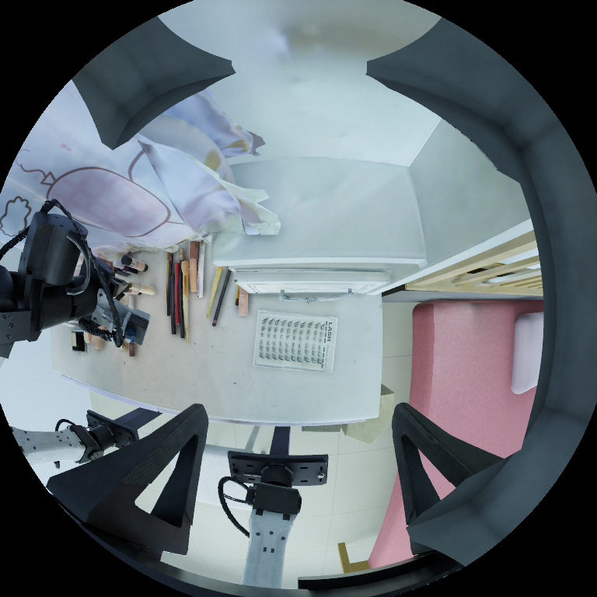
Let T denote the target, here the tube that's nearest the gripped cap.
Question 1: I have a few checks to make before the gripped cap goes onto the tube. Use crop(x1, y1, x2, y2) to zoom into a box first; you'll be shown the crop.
crop(80, 260, 180, 360)
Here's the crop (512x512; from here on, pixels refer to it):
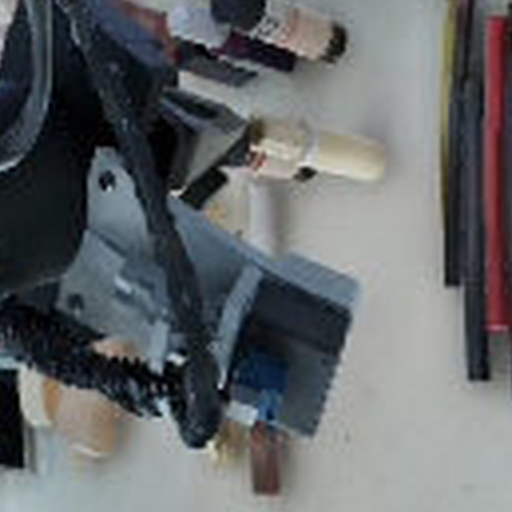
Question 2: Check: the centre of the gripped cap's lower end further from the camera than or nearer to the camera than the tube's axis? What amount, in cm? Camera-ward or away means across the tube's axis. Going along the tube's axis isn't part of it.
Can't tell exactly from this view: somewhere between 0.10 cm nearer and 0.90 cm further. I'd look again from closer, or from another side.
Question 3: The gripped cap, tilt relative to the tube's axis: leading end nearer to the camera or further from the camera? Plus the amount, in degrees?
Can't tell exactly from this view: probably between 26° nearer and 4° further. I'd look again from closer, or from another side.
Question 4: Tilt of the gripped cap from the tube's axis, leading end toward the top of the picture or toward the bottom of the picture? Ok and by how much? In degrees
Hard to tell from this view: somewhere between 21° up and 8° down. A closer look or another angle would help.
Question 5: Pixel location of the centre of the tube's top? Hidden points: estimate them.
(254, 130)
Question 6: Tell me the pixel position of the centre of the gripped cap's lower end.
(239, 143)
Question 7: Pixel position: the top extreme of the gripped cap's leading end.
(243, 118)
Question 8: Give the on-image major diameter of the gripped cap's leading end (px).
51 px
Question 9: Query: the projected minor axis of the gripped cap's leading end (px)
25 px
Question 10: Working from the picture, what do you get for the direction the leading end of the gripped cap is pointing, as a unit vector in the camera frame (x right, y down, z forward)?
[0.19, 0.07, 0.98]
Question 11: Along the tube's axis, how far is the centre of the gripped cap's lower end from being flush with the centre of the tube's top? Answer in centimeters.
0.46 cm
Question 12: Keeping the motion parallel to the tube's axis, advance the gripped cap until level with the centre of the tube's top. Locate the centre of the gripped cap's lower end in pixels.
(247, 145)
